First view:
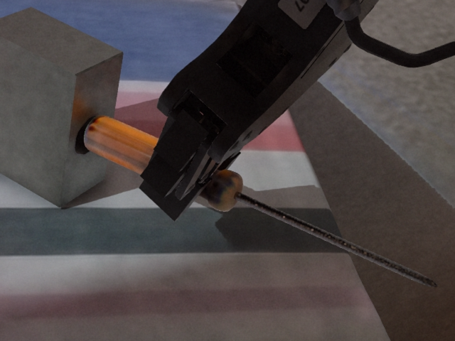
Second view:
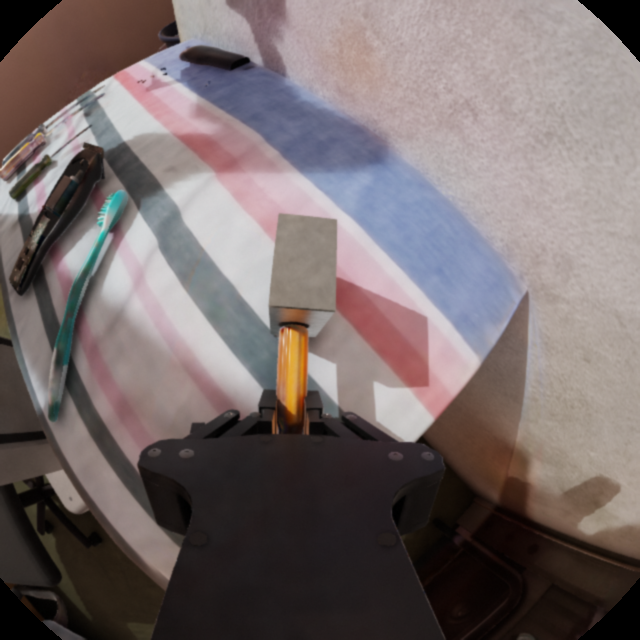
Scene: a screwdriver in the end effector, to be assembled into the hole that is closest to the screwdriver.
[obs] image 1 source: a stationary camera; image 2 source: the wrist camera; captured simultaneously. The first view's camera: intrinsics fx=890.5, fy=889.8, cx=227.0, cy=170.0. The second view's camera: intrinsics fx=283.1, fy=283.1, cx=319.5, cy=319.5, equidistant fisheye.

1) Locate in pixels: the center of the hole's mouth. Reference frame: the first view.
(88, 135)
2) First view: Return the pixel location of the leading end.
(91, 130)
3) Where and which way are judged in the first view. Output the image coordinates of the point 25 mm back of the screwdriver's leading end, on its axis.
(146, 154)
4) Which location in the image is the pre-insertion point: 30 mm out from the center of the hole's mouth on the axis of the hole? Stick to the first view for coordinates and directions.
(153, 169)
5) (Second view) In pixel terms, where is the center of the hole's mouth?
(293, 325)
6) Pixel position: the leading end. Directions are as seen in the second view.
(294, 326)
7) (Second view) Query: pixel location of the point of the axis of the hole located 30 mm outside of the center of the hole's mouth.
(290, 384)
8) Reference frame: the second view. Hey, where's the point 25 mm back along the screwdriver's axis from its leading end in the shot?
(292, 376)
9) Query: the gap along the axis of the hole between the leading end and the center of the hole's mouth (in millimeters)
0.9
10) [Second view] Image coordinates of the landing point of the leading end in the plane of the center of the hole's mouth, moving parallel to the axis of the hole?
(294, 324)
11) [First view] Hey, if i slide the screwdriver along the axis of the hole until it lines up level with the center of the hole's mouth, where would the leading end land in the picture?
(89, 129)
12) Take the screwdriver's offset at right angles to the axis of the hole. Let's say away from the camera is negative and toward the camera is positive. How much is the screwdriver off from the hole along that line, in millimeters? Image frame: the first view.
+1.8 mm
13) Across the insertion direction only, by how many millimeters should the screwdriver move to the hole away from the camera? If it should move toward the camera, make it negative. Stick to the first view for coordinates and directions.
+1.8 mm
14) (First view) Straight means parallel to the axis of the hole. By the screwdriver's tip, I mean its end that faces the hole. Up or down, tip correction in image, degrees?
Up 3°
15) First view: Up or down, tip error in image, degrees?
Down 3°
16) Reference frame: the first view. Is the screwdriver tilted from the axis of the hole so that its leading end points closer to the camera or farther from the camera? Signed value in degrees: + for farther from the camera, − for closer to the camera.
+2
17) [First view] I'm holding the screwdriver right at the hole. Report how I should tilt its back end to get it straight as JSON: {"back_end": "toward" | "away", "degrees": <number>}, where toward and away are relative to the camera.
{"back_end": "away", "degrees": 2}
